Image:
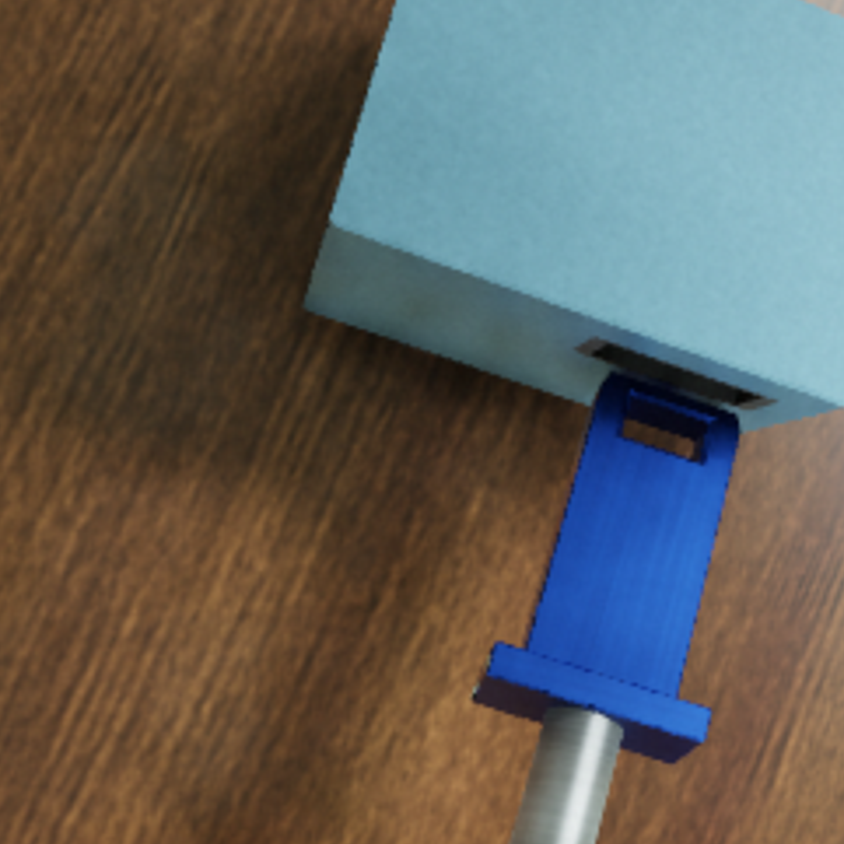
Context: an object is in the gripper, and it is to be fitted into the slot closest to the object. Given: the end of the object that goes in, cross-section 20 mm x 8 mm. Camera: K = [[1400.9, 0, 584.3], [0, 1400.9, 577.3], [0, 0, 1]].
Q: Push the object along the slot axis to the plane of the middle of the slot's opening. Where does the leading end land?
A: x=673, y=386
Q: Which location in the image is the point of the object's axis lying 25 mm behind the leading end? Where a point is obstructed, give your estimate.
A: x=626, y=563
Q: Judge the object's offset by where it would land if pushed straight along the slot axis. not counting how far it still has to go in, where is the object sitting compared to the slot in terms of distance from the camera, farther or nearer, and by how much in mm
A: farther, 6.9 mm
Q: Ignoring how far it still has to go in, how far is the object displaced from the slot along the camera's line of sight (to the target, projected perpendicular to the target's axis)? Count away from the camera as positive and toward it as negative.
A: +6.9 mm
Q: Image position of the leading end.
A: x=669, y=401
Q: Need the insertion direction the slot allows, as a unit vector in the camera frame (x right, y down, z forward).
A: [0.28, -0.96, 0.06]
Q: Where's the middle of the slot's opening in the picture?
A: x=674, y=375
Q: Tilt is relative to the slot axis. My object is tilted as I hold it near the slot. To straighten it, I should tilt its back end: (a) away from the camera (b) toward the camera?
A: a
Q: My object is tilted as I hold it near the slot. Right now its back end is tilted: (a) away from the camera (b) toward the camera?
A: b
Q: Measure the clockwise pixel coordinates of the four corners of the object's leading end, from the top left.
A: x=609, y=367, x=741, y=412, x=726, y=434, x=597, y=390
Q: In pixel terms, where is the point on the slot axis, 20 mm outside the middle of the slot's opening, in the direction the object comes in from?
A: x=633, y=519
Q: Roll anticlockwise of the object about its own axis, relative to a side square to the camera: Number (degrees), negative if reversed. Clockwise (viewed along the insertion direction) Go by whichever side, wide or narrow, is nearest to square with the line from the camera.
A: -8
